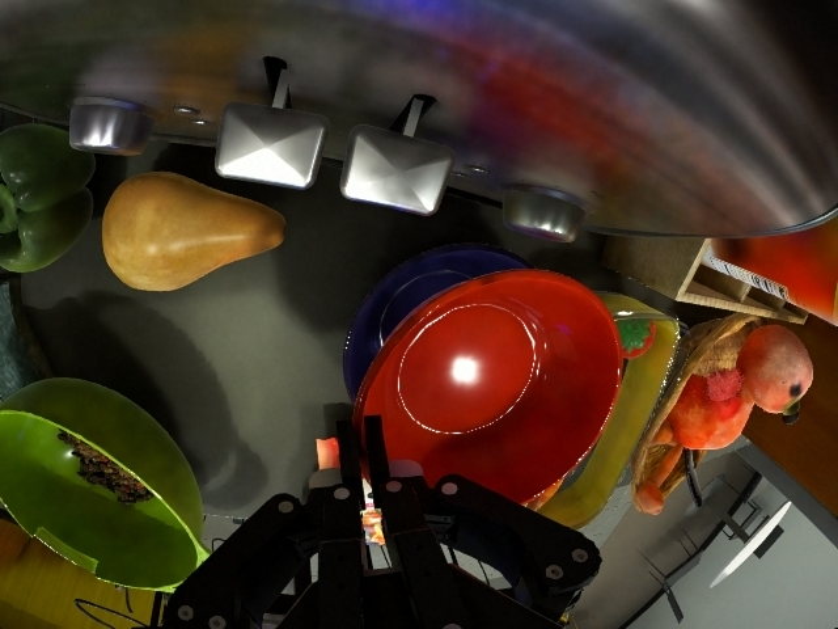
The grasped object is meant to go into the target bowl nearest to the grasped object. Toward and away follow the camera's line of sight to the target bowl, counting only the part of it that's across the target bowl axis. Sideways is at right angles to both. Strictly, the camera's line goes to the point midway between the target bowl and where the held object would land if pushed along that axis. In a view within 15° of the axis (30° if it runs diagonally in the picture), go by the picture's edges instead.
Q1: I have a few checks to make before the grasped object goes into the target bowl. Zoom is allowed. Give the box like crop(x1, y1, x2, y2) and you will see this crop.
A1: crop(290, 180, 640, 530)
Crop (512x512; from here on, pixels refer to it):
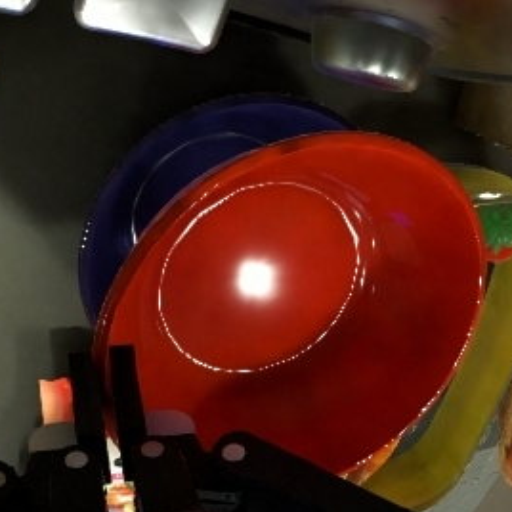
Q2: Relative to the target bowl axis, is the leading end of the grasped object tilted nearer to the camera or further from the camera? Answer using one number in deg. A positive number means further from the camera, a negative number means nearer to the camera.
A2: 2
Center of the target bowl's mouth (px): (251, 265)
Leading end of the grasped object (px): (263, 283)
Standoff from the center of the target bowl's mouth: 15 mm
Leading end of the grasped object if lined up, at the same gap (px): (264, 284)
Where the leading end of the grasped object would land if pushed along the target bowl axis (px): (251, 264)
